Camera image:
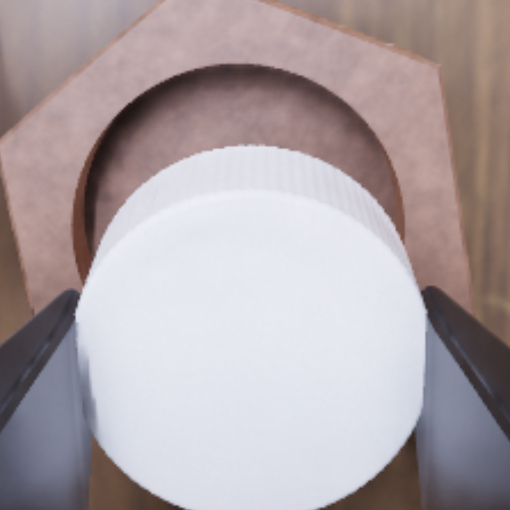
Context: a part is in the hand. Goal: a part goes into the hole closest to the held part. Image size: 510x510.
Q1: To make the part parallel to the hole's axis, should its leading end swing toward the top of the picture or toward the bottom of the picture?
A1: Down
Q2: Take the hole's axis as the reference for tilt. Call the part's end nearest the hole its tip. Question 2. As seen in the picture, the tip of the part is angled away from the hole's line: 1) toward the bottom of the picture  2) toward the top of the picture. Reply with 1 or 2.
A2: 2
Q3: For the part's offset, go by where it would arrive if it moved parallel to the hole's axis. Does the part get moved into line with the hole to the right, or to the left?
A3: left
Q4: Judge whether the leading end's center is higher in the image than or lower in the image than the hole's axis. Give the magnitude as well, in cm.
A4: Lower, 0.47 cm
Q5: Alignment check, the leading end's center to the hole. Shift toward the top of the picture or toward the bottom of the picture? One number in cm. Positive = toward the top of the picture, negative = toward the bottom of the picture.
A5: +0.47
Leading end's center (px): [251, 302]
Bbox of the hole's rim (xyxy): [71, 64, 403, 389]
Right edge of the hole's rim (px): [404, 227]
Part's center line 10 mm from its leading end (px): [251, 336]
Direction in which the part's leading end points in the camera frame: [-0.11, -0.32, 0.94]
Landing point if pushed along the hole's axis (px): [251, 267]
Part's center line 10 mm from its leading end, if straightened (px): [251, 328]
